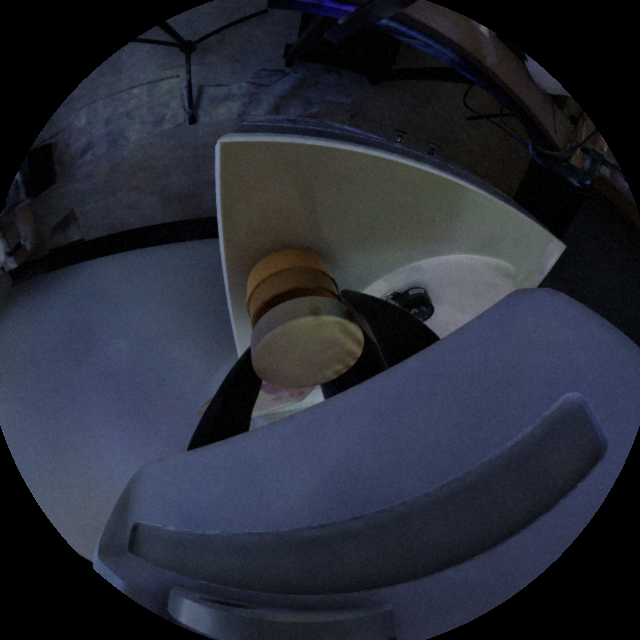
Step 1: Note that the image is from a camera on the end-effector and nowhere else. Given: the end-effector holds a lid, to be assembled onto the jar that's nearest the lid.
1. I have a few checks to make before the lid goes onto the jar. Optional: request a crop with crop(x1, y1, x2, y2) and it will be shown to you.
crop(220, 220, 410, 410)
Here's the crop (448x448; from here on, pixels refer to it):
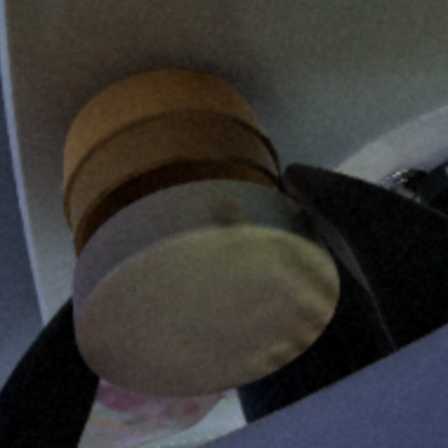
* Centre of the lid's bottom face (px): (199, 280)
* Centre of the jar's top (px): (184, 236)
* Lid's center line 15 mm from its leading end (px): (211, 321)
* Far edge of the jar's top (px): (200, 292)
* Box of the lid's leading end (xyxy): [71, 179, 318, 354]
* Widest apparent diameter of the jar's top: 221 px
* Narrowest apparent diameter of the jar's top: 137 px
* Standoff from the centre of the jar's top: 15 mm
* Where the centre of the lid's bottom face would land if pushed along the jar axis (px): (188, 240)
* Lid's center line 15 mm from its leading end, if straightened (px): (212, 325)

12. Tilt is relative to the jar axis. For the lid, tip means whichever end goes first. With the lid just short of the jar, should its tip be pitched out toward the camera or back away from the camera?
Out toward the camera

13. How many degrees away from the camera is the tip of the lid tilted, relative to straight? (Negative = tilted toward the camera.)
8°

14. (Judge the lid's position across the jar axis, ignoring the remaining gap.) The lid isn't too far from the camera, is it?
Yes, it is.

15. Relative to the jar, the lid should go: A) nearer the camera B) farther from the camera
A
